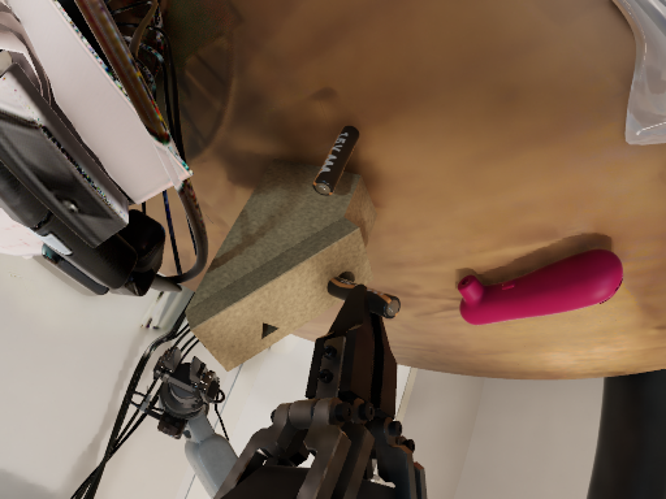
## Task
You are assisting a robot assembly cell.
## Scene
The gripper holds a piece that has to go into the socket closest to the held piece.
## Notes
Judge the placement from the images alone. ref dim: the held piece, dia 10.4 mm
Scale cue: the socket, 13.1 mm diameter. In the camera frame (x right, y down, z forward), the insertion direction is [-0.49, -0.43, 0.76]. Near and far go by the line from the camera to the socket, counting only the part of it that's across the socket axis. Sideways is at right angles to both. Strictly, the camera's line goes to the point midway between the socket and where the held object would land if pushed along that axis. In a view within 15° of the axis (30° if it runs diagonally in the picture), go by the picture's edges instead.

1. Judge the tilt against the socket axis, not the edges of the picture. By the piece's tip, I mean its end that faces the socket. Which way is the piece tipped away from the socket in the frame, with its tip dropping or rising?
dropping
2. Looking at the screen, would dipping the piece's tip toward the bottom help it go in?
No
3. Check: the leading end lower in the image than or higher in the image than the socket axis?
lower
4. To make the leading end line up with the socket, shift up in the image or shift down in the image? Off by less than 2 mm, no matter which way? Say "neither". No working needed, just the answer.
up
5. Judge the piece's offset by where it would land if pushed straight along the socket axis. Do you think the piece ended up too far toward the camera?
Yes
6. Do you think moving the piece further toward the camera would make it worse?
Yes
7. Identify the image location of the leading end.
[334, 286]
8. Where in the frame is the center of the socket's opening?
[344, 281]
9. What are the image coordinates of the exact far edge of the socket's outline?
[350, 287]
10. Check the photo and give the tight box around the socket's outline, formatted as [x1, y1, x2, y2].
[334, 271, 354, 292]
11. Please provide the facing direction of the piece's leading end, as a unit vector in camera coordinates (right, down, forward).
[-0.58, -0.14, 0.80]
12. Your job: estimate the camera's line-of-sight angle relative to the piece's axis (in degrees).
39
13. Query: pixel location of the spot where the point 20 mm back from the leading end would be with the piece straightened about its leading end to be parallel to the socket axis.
[354, 306]
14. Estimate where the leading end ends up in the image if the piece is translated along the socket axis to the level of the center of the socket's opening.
[331, 283]
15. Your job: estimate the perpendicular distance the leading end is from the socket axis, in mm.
8
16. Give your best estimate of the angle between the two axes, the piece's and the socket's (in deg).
17
